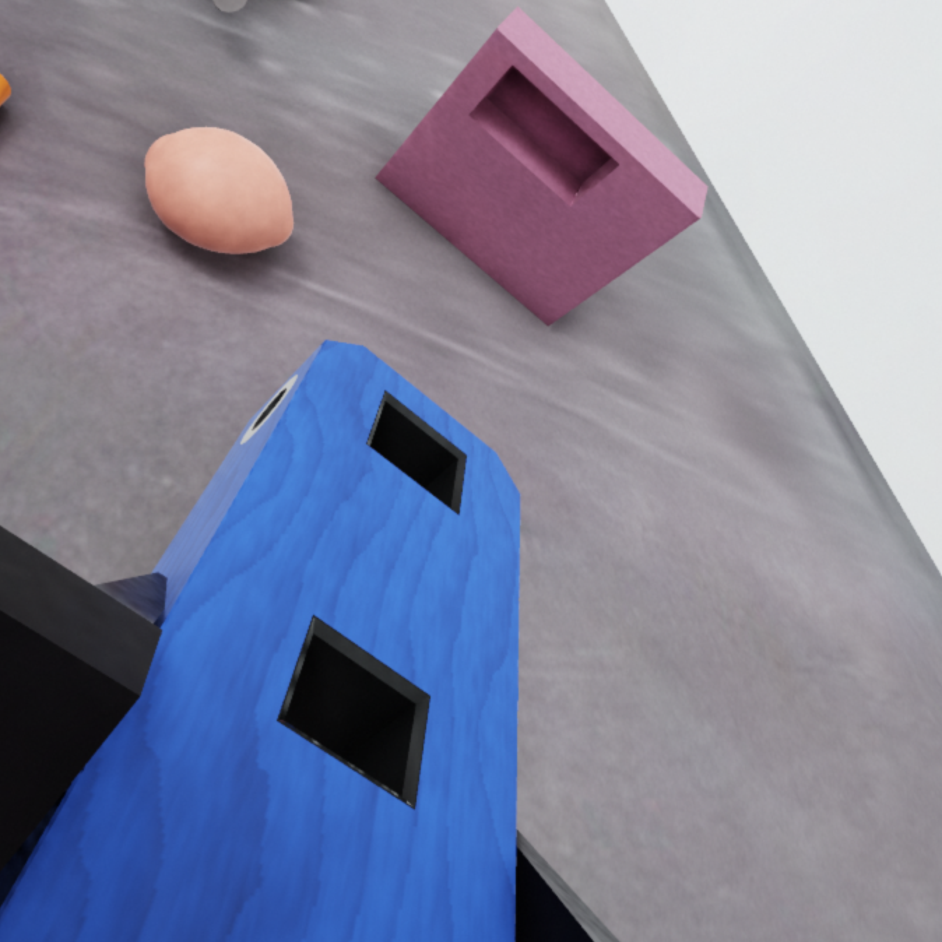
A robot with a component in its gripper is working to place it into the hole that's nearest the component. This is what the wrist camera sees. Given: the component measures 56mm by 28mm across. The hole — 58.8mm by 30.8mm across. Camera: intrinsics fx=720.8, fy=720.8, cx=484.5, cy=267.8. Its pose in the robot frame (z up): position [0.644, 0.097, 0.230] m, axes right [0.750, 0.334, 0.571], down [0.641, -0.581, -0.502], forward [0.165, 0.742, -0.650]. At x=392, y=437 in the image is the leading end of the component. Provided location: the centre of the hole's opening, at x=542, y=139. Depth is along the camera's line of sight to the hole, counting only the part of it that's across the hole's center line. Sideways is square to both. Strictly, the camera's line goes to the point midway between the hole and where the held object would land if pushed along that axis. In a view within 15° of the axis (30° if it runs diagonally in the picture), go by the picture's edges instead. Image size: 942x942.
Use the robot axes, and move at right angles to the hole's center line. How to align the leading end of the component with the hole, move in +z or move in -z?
-z
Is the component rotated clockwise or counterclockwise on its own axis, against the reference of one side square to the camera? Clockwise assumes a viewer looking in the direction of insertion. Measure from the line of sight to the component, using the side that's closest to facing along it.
clockwise
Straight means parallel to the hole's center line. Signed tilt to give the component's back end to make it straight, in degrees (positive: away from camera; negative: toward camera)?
+22°
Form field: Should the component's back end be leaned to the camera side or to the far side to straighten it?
The back end should be leaned 22° to the far side.
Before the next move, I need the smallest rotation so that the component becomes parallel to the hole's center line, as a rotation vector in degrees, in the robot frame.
[23, 0, -2]
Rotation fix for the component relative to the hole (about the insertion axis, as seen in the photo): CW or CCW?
CCW
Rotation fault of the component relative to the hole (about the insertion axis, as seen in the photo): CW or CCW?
CW
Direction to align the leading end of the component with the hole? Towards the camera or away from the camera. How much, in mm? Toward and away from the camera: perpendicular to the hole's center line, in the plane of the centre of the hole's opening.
away, 11.0 mm
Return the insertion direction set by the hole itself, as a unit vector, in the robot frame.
[0.00, 1.00, 0.00]
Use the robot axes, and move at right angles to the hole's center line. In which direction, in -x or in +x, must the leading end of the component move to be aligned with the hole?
-x
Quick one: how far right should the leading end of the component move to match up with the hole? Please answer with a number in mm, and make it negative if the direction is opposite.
-6.5
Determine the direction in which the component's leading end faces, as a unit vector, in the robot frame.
[-0.04, 0.92, -0.39]
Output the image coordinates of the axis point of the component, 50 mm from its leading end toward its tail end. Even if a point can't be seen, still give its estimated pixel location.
x=341, y=609
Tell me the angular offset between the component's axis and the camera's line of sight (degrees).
36 deg
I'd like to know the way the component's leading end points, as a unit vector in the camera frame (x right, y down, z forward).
[0.05, -0.36, 0.93]
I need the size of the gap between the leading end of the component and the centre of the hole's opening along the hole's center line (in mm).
165.4 mm
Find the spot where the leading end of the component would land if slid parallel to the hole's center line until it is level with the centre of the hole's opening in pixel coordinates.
x=568, y=127
